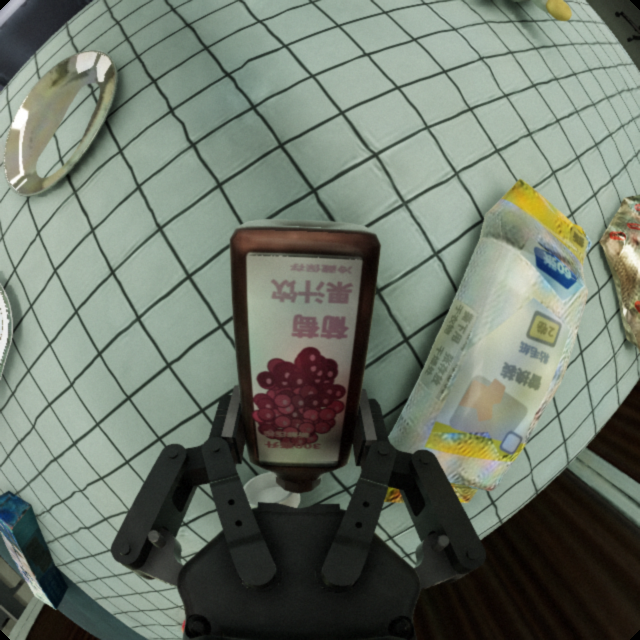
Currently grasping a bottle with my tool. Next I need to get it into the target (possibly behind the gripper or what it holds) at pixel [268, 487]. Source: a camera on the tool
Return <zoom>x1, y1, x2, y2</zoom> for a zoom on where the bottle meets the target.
<zoom>190, 300, 440, 550</zoom>
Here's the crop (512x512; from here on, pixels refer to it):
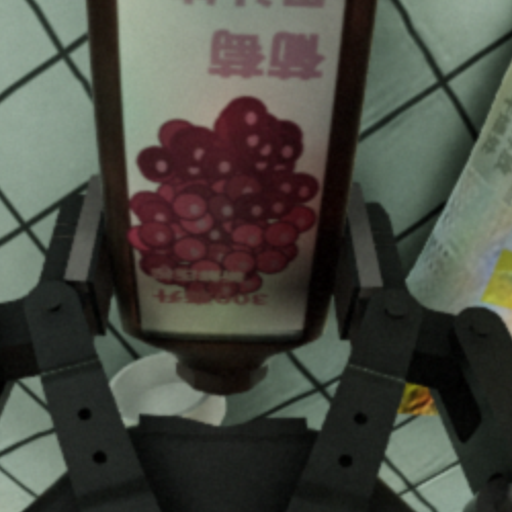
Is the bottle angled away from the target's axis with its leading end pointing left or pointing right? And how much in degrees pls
8° left
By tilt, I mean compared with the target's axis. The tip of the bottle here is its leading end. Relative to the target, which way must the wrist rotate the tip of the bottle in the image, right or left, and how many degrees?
Right, 8 degrees
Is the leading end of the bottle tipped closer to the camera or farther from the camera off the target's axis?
Farther
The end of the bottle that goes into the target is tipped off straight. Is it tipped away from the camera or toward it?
away
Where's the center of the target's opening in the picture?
(160, 384)
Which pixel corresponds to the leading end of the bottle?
(221, 356)
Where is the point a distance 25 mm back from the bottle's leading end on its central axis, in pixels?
(222, 305)
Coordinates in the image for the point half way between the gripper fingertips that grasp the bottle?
(224, 210)
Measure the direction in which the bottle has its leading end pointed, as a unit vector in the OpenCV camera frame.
[-0.05, 0.91, 0.41]
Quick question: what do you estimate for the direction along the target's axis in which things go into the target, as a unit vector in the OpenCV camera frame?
[0.18, 0.97, 0.15]
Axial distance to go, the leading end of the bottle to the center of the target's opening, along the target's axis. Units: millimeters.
6 mm
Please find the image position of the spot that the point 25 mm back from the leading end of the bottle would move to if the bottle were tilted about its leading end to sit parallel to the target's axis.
(204, 292)
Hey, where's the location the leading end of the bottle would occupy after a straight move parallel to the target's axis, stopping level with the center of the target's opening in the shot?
(226, 371)
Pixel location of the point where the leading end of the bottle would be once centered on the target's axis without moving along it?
(155, 369)
